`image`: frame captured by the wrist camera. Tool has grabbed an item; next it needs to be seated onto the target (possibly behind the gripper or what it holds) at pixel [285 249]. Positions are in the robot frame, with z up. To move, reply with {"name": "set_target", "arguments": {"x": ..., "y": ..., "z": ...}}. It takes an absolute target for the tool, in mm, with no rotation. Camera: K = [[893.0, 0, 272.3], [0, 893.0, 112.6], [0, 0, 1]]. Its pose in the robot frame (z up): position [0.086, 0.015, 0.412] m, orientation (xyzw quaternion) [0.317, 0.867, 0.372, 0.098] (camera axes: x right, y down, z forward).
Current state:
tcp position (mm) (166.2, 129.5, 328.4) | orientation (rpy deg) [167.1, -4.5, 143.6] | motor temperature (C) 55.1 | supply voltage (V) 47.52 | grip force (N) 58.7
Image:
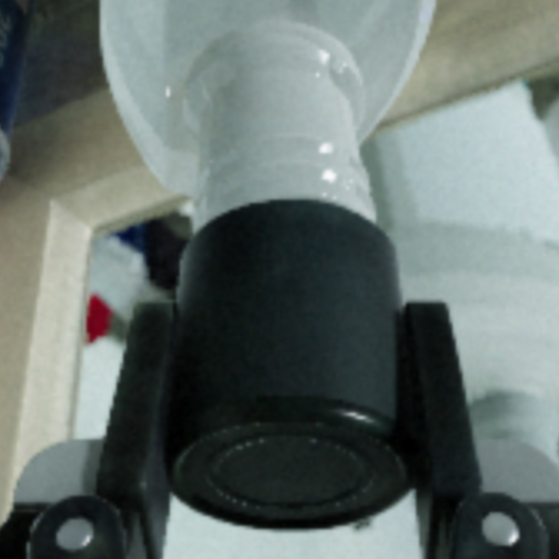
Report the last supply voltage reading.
47.52 V
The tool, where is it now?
(166.2, 129.5, 328.4)
